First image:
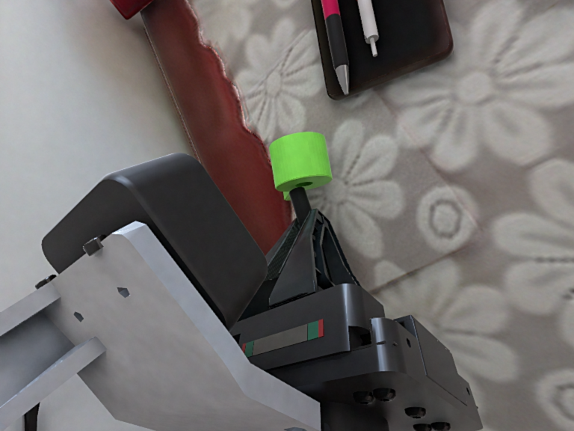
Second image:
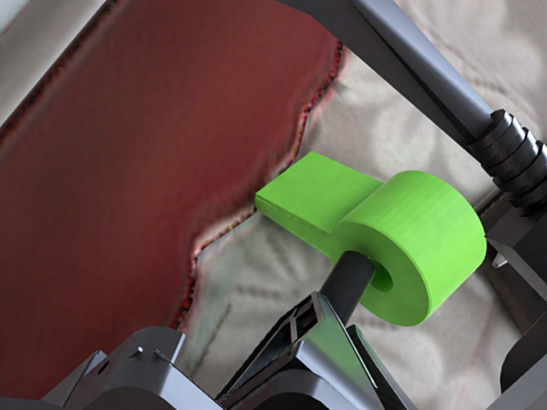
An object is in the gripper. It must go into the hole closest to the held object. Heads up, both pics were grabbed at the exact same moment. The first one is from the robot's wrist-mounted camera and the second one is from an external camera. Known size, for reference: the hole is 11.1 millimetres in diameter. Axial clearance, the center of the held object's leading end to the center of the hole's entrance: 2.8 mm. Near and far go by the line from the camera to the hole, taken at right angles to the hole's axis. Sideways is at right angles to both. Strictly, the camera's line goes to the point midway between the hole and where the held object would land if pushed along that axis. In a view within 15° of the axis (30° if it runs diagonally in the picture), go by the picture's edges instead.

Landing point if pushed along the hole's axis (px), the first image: [296, 186]
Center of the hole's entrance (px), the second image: [376, 275]
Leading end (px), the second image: [358, 263]
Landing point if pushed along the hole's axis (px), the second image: [364, 258]
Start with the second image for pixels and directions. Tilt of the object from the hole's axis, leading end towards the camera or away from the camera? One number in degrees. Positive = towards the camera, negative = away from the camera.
-3
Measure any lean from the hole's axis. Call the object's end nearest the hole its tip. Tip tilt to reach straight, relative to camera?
3° toward the camera.
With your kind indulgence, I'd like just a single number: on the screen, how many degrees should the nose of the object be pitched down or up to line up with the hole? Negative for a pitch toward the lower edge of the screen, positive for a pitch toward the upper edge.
-15°
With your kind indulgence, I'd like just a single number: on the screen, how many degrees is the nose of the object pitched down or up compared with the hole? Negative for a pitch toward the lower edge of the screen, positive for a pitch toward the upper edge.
+15°
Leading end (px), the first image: [296, 191]
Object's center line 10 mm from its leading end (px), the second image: [341, 291]
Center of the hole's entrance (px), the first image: [304, 184]
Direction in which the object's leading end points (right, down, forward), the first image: [-0.28, -0.89, 0.35]
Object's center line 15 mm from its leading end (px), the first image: [304, 213]
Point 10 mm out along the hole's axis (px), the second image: [352, 297]
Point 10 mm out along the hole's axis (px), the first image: [306, 200]
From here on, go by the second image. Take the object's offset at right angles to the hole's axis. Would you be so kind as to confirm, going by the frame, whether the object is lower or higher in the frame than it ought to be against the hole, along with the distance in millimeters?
Higher, 5.4 mm
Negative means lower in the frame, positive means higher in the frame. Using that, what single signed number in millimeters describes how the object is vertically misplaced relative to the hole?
+5.4 mm
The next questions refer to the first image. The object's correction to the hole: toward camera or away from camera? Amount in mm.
Toward camera, 2.8 mm.
